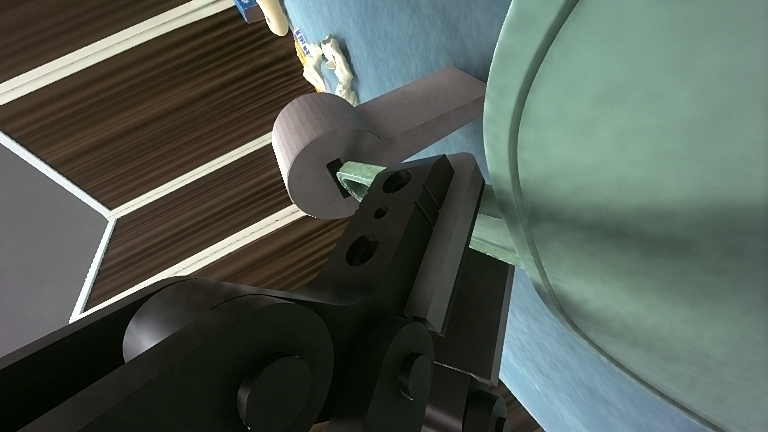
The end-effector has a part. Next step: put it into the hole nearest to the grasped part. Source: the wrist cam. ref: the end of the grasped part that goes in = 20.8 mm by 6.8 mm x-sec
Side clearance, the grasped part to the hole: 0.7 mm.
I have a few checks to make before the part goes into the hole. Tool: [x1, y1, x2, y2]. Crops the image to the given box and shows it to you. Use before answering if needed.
[270, 130, 390, 250]
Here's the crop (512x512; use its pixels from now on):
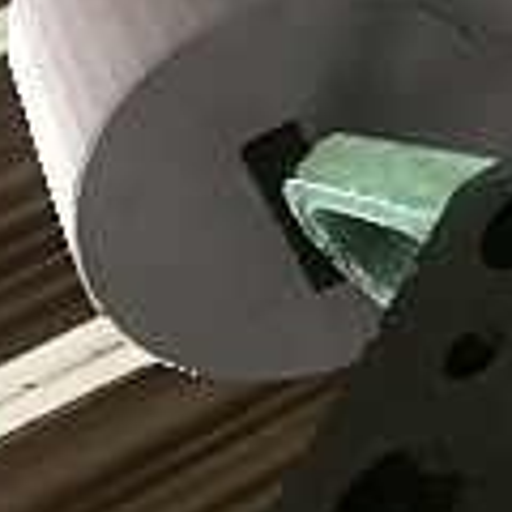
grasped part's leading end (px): (332, 217)
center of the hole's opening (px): (313, 209)
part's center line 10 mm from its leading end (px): (383, 232)
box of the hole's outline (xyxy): [234, 110, 381, 296]
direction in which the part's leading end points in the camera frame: [-0.59, -0.24, 0.77]
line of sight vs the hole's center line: 40°
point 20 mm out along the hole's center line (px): (382, 329)
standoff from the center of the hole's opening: 3.7 mm
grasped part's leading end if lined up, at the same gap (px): (324, 229)
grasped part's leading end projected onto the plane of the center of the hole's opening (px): (320, 197)

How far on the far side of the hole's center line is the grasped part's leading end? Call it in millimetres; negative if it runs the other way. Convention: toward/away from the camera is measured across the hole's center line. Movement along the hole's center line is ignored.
-0.9

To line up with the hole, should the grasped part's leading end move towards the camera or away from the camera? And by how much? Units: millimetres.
0.9 mm away

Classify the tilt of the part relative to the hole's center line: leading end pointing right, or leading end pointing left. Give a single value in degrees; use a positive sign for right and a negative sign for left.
-20

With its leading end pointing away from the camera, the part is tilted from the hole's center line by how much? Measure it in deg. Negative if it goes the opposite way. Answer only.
18

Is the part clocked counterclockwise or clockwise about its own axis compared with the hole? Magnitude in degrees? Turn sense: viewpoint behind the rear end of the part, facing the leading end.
9° counterclockwise

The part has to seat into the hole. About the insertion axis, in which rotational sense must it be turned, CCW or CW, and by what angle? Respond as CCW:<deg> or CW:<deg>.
CW:9
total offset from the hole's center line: 1.6 mm
